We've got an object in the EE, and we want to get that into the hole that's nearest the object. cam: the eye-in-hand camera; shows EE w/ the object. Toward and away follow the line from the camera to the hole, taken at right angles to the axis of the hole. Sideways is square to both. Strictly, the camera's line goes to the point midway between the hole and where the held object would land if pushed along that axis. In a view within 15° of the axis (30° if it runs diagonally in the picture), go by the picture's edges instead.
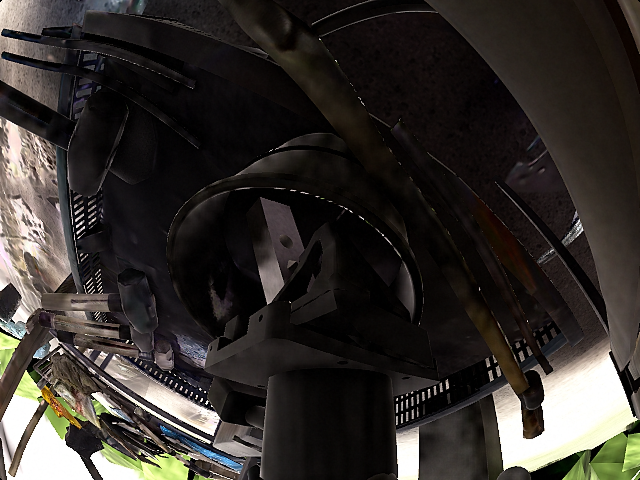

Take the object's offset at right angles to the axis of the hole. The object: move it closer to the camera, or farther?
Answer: Closer

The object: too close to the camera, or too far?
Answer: Too far

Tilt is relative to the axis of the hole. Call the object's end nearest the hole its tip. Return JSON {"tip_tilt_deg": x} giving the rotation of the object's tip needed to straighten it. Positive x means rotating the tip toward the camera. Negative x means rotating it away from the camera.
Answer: {"tip_tilt_deg": -12}

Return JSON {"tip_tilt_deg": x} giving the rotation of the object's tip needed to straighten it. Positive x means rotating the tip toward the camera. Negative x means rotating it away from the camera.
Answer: {"tip_tilt_deg": -12}

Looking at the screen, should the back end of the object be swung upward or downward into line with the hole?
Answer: downward

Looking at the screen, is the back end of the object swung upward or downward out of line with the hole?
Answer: upward

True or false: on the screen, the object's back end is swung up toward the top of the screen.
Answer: True
